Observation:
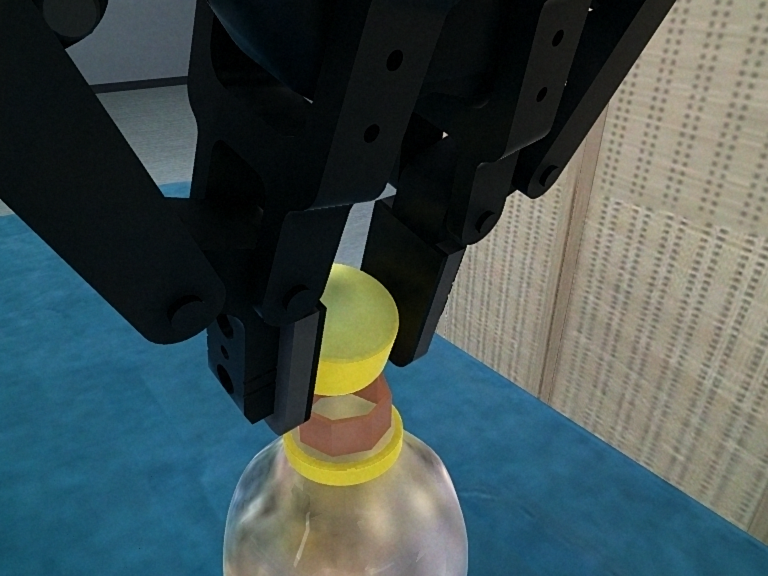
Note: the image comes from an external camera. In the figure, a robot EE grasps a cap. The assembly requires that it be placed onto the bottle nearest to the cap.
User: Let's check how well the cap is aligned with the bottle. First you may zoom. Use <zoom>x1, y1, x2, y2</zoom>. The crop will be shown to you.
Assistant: <zoom>240, 250, 460, 470</zoom>
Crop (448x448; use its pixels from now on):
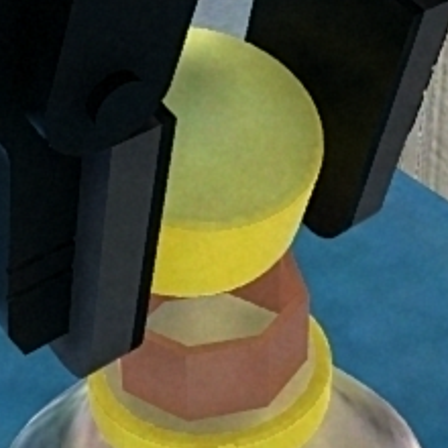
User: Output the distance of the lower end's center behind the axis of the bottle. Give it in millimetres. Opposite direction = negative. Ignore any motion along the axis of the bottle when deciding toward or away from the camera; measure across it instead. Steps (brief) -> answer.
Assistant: Lower end at (176,193), bottle at (208,284)
Gap along the axis ≈ 10.8 mm
Pushed straight on, it lands at (179,267)
Its miss has a component of 19.2 px away from the viewer
Scale that way ≈ 5.32 px/mm
Offset = 19.2 / 5.32 = 3.6 mm
So: 3.6
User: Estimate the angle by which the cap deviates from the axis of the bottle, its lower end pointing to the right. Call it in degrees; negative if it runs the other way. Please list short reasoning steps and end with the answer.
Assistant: Lower end at (176,193)
10 mm back along its center line: (189,138)
If it were straight, that would be at (172,119)
The difference has a component of 15.7 px to the right
At about 9.05 px/mm, that's 15.7 / 9.05 = 1.7 mm
Its tail end leans asin(1.7 / 10) = 10° that way, so its lower end points to the left
So: -10
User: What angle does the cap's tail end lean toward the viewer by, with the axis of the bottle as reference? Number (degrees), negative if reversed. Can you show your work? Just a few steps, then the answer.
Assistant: If it were straight, the cap would be seen about 55° from end-on
It's seen about 38° from end-on
Its tail end leans 55 - 38 = 17° toward the viewer, so its lower end points away from the viewer
So: 17
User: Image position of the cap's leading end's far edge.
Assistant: (180,99)
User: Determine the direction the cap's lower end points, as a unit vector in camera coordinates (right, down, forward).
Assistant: [-0.22, 0.68, 0.70]
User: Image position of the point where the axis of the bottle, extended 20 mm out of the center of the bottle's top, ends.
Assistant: (204,141)
